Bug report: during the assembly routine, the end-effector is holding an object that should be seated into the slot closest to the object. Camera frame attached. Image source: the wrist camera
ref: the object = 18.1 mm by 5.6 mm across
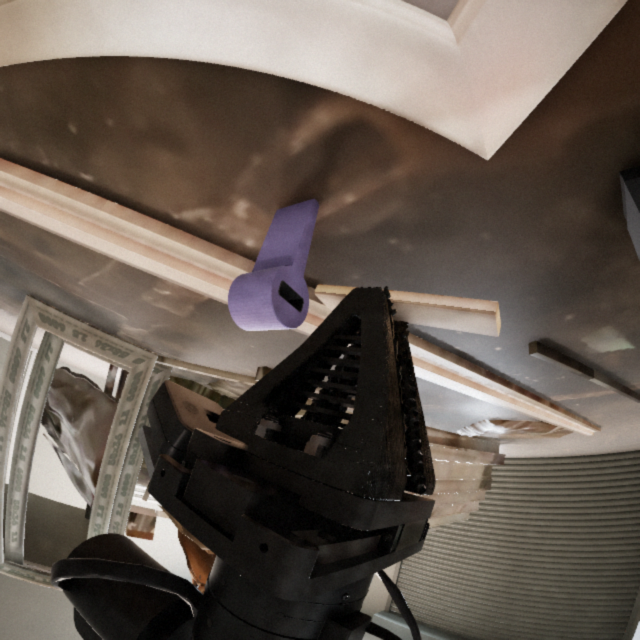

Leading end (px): [325, 298]
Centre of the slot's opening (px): [291, 296]
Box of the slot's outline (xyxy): [278, 280, 303, 312]
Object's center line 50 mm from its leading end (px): [422, 310]
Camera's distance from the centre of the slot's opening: 16.9 cm
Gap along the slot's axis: 21.6 mm
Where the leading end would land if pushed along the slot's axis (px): [290, 302]
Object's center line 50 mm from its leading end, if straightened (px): [428, 288]
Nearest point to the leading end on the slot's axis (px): [327, 292]
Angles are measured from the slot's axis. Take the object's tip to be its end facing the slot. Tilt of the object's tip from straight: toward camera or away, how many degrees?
Away, 9.7°
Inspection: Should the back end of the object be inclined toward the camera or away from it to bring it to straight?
The back end should be inclined 9.7° away from the camera.
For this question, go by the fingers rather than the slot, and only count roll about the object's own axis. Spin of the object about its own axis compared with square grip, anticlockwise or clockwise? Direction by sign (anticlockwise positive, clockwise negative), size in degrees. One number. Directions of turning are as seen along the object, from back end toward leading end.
0.0
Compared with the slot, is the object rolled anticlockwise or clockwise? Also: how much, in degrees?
Clockwise, 2.9°
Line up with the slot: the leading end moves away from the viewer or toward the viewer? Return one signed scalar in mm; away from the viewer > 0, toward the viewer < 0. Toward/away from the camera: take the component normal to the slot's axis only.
2.0
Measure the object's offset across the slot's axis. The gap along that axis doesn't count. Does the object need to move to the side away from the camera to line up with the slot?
Yes
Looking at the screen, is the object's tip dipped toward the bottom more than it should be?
No
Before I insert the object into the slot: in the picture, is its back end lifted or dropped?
Dropped
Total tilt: 13.5°
